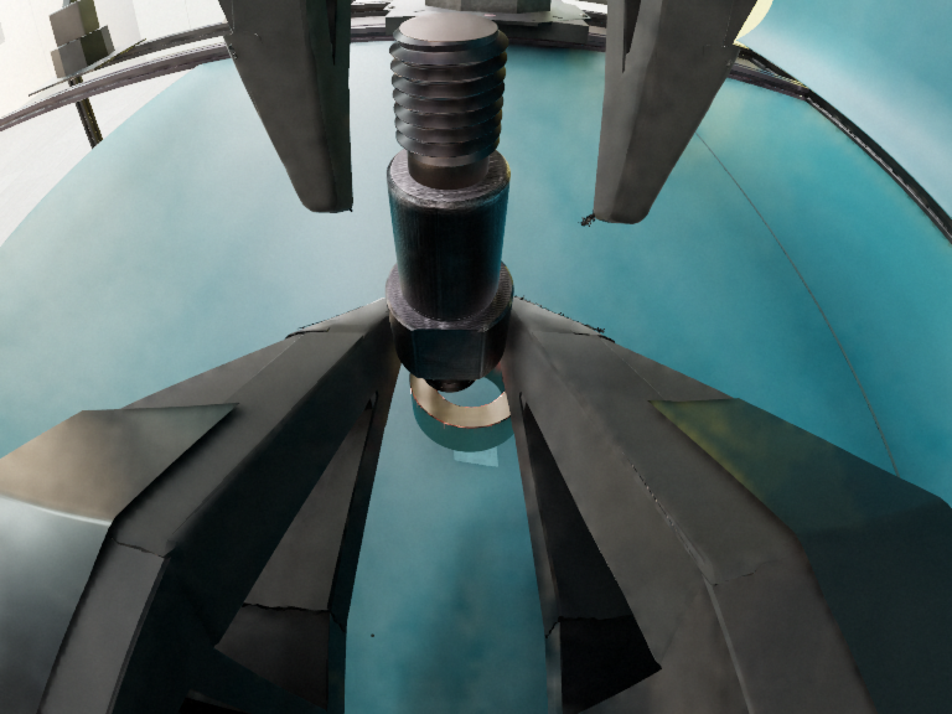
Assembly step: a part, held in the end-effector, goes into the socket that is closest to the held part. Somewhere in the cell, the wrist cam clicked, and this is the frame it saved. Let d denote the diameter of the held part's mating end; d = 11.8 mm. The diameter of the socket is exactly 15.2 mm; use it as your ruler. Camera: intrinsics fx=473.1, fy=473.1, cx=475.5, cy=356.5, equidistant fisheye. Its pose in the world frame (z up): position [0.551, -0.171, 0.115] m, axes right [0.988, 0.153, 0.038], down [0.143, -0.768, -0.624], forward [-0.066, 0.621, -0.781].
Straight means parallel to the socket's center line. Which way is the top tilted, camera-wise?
Toward the camera.
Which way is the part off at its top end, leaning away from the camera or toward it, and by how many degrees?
Toward the camera, 7°
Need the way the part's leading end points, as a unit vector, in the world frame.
[-0.02, 0.12, -0.99]
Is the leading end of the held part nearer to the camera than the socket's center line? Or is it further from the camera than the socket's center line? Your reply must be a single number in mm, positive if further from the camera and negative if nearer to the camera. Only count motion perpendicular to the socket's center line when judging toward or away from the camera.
-0.1
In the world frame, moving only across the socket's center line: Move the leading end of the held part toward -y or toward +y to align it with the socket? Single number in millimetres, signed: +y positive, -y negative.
0.8
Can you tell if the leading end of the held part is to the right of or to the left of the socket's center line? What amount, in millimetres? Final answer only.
left, 4.2 mm
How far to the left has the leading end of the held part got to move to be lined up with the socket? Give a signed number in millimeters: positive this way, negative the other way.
-4.2
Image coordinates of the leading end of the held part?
[449, 369]
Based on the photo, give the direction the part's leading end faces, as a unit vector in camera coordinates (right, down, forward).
[-0.04, 0.52, 0.85]
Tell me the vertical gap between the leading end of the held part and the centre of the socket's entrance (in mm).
2.0 mm
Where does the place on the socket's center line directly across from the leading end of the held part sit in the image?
[470, 369]
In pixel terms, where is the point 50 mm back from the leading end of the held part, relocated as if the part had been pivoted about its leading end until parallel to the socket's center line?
[449, 132]
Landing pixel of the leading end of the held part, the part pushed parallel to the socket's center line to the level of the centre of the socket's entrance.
[449, 375]
